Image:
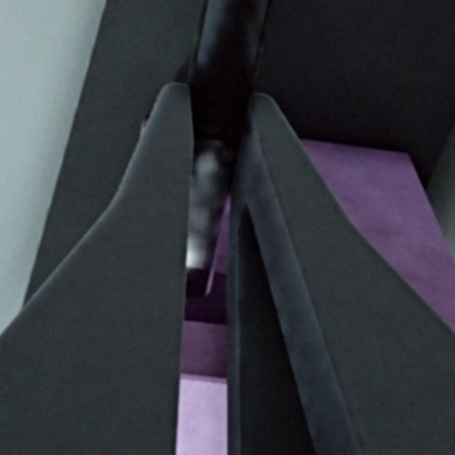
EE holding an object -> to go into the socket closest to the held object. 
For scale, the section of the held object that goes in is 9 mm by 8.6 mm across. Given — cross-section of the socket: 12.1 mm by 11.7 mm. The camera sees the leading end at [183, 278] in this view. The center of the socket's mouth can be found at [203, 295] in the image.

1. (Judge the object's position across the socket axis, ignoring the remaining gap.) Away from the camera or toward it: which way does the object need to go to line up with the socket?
toward

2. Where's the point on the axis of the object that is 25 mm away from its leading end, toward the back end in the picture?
[207, 155]

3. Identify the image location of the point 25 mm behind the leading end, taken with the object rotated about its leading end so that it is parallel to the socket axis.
[208, 140]

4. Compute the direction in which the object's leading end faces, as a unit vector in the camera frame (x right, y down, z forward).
[-0.13, 0.85, 0.51]

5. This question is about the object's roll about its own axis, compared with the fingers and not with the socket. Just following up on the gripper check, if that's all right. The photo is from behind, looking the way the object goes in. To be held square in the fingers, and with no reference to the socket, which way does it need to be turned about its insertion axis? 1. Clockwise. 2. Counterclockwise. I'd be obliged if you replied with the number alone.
2

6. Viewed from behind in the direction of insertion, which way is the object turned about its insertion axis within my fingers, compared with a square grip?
Clockwise

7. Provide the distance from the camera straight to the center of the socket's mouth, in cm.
15.6 cm

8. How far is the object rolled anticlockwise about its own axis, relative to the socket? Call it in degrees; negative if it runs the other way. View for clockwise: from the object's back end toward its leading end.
-6

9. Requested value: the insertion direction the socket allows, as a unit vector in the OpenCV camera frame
[-0.14, 0.92, 0.38]

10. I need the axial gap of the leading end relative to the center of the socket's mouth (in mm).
1.2

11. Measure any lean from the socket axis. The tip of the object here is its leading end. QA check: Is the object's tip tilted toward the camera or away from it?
The tip is tilted 9° away from the camera.

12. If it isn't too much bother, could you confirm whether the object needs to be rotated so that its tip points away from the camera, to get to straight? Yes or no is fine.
No

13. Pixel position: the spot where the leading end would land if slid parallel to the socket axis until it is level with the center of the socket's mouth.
[181, 284]
